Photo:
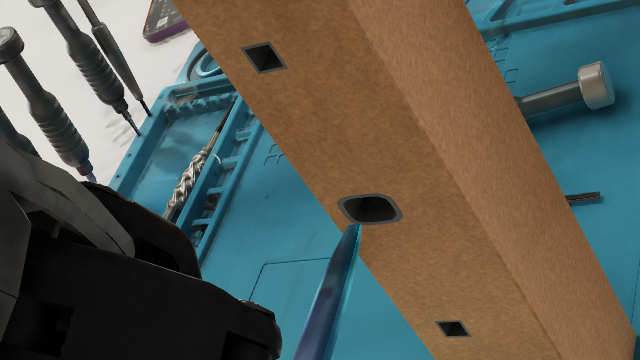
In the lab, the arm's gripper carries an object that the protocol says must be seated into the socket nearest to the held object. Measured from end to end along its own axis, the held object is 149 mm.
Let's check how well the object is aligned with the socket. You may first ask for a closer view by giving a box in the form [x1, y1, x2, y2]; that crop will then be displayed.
[270, 150, 460, 340]
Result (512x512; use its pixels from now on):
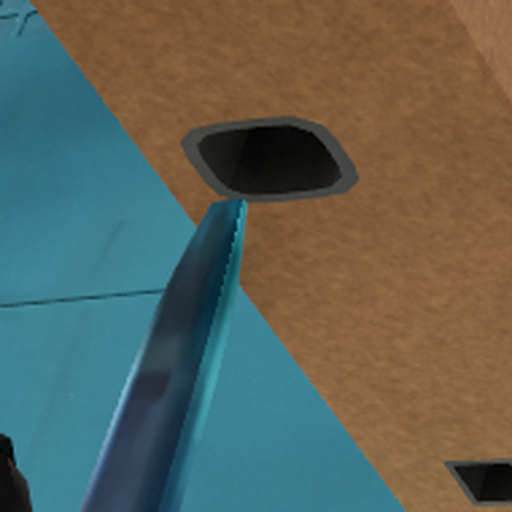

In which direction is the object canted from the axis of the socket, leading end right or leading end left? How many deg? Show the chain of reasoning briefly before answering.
Leading end at (229, 204)
30 mm back along its center line: (134, 496)
If it were straight, that would be at (127, 491)
The difference has a component of 7.7 px right
At about 12.37 px/mm, that's 7.7 / 12.37 = 0.6 mm
Its back end leans asin(0.6 / 30) = 1° that way, so its leading end points left
So: left, 1 degree

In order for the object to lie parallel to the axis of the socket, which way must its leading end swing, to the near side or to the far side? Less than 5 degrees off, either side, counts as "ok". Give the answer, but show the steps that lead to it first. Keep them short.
If it were straight, the object would be seen about 55° from end-on
It's seen about 56° from end-on
Its back end leans 56 - 55 = 1° to the far side, so its leading end points to the near side
So: ok

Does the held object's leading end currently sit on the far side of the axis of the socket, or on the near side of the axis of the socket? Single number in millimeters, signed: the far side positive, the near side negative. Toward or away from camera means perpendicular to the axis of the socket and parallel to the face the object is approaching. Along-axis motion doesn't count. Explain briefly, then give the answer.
Leading end at (229, 204), socket at (268, 160)
Gap along the axis ≈ 7.3 mm
Pushed straight in, it lands at (251, 141)
Its miss has a component of 13.0 px to the near side
Scale that way ≈ 6.62 px/mm
Offset = 13.0 / 6.62 = 2.0 mm
So: -2.0

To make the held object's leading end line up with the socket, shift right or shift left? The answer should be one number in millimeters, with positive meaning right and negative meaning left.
2.0

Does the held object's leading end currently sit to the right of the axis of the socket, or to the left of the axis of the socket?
left
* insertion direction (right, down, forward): [0.29, -0.75, 0.60]
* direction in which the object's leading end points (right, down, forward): [0.28, -0.76, 0.58]
